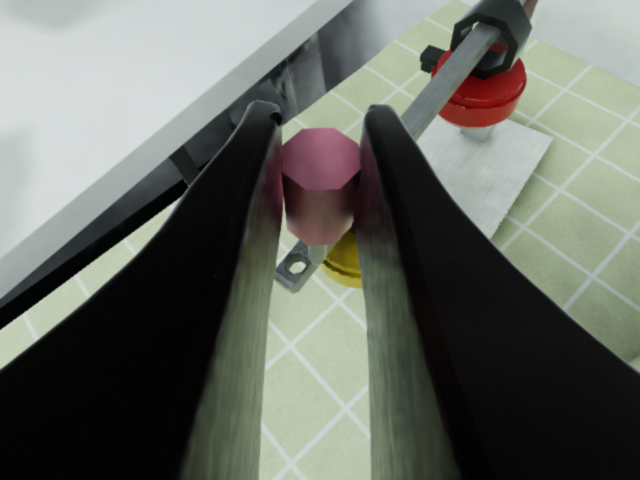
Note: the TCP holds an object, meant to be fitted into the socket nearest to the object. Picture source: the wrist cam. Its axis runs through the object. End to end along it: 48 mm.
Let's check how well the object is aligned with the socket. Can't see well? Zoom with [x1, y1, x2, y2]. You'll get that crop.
[260, 200, 380, 320]
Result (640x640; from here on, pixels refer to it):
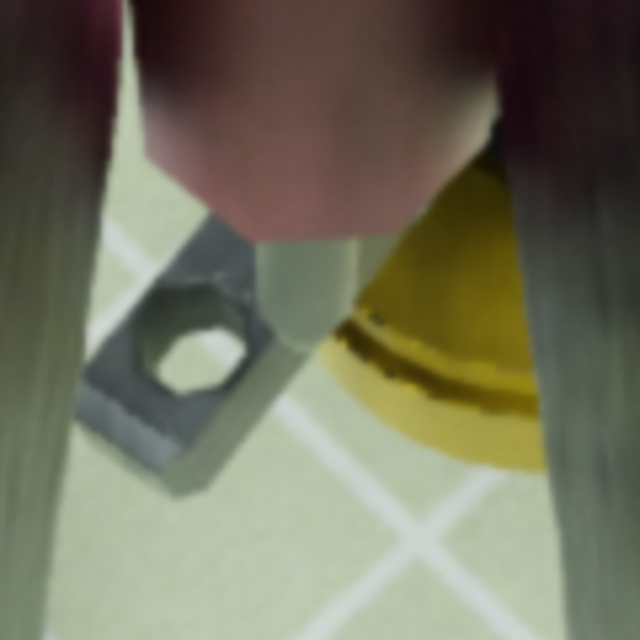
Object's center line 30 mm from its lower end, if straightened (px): (218, 54)
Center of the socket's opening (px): (190, 337)
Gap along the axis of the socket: 10.5 mm
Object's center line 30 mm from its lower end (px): (313, 44)

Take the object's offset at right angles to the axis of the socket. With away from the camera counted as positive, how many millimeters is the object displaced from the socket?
-7.3 mm

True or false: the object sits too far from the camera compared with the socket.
False
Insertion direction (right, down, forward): [0.11, 0.45, 0.89]
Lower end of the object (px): (303, 335)
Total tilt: 8 degrees
